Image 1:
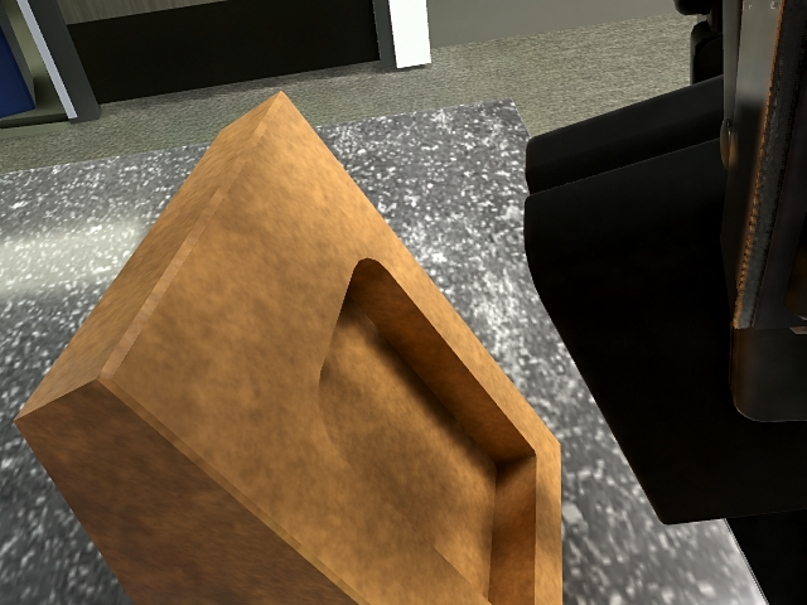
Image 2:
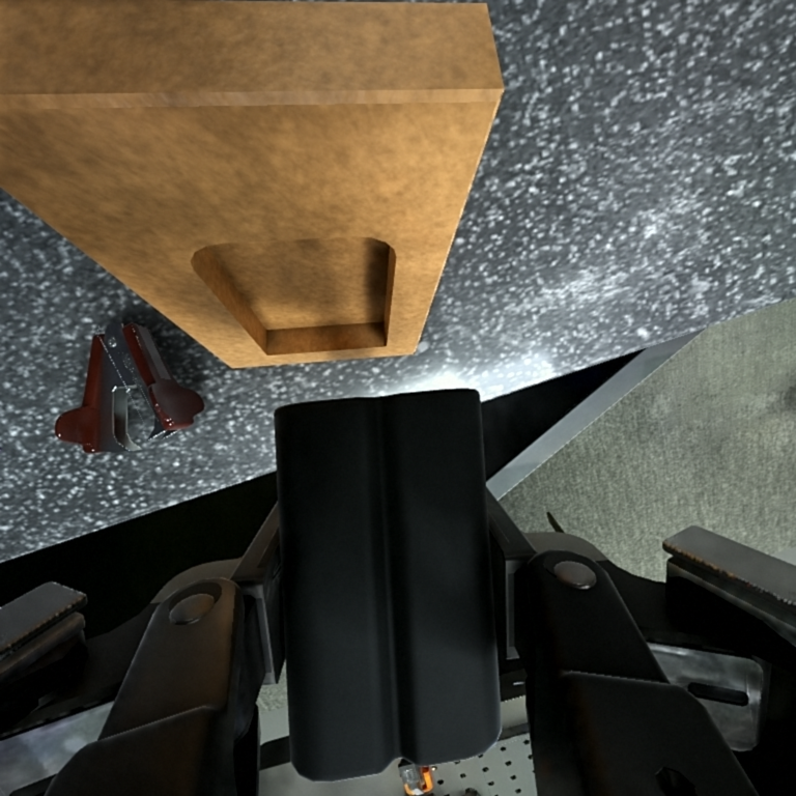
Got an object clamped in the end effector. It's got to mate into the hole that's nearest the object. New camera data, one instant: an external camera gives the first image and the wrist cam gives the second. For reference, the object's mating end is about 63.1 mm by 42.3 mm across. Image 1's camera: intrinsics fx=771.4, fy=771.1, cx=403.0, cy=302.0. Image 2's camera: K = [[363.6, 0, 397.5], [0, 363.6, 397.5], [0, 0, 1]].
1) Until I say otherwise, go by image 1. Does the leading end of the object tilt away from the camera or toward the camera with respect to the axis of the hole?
toward
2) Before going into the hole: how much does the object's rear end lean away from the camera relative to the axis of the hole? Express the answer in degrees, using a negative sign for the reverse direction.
+4
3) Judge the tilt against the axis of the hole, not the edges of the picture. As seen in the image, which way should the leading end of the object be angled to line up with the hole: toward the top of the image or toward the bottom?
bottom
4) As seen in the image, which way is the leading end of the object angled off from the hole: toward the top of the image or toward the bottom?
top
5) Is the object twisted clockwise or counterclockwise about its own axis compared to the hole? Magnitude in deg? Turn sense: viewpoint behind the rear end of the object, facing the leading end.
1° counterclockwise
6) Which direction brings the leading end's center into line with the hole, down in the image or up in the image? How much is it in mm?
10 mm down
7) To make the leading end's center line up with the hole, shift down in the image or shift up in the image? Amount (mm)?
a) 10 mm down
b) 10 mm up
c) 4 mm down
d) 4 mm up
a
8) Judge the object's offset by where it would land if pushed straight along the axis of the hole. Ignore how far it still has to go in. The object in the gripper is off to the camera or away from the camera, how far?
Away from the camera, 11 mm.
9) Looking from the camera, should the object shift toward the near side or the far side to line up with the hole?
Near side
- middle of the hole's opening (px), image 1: [447, 440]
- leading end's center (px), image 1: [591, 326]
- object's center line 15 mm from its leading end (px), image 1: [677, 301]
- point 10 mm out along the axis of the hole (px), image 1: [495, 423]
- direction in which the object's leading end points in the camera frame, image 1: [-0.87, 0.29, 0.40]
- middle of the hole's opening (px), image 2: [314, 312]
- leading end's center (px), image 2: [377, 406]
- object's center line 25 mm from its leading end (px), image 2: [385, 501]
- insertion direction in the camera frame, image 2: [-0.10, -0.97, 0.21]
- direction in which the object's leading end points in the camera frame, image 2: [-0.10, -0.99, 0.10]
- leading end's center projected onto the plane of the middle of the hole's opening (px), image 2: [367, 308]
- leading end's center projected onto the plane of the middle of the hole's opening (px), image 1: [454, 379]
